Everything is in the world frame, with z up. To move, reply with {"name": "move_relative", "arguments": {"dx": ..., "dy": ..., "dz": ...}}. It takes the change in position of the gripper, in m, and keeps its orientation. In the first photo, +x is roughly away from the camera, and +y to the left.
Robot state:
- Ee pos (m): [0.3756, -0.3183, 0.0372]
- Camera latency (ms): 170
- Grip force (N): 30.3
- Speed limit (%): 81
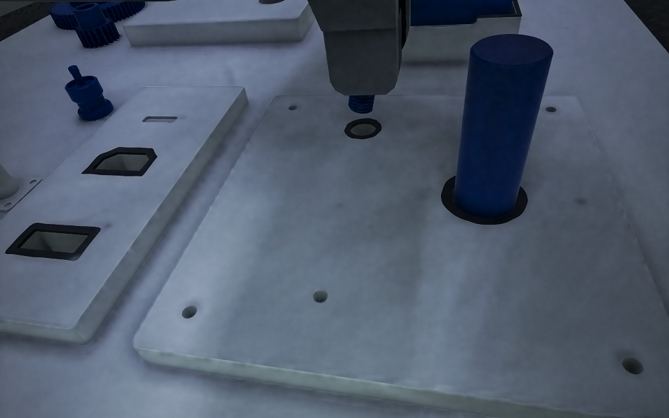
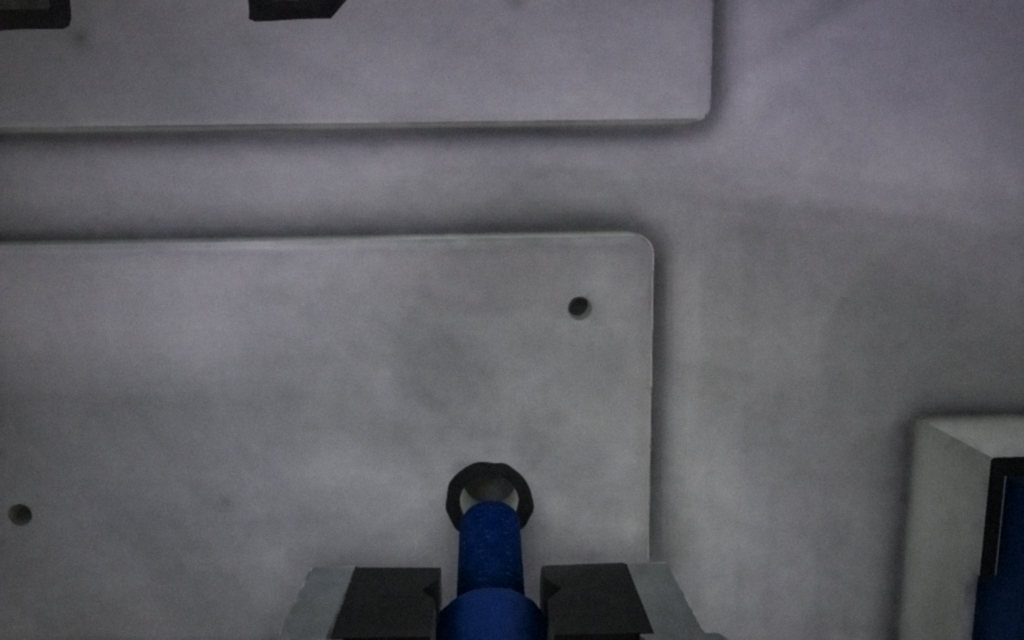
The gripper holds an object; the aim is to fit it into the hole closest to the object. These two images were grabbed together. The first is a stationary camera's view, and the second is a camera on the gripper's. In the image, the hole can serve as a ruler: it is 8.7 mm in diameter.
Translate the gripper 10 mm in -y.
{"name": "move_relative", "arguments": {"dx": 0.0000, "dy": -0.0100, "dz": 0.0000}}

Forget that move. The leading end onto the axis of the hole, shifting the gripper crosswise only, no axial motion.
{"name": "move_relative", "arguments": {"dx": -0.0002, "dy": -0.0004, "dz": 0.0000}}
